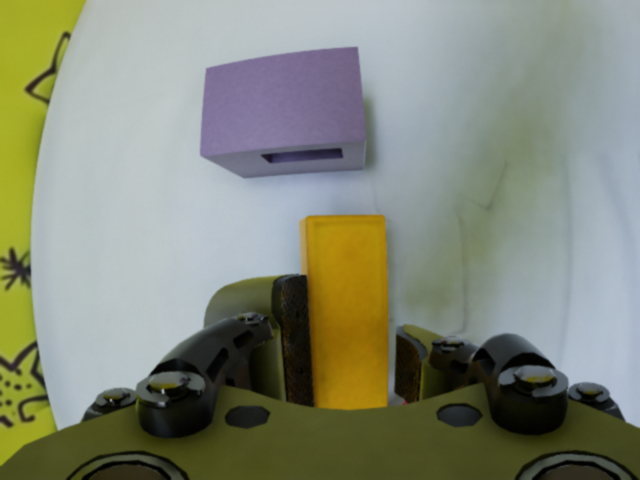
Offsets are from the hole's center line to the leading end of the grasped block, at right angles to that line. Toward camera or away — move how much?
10.6 mm away from the camera.
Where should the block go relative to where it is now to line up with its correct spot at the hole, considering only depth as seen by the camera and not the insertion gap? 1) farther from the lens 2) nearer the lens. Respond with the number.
1
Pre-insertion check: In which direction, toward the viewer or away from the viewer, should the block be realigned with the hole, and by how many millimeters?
Away from the viewer, 10.6 mm
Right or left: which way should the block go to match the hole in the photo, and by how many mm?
Left, 13.7 mm
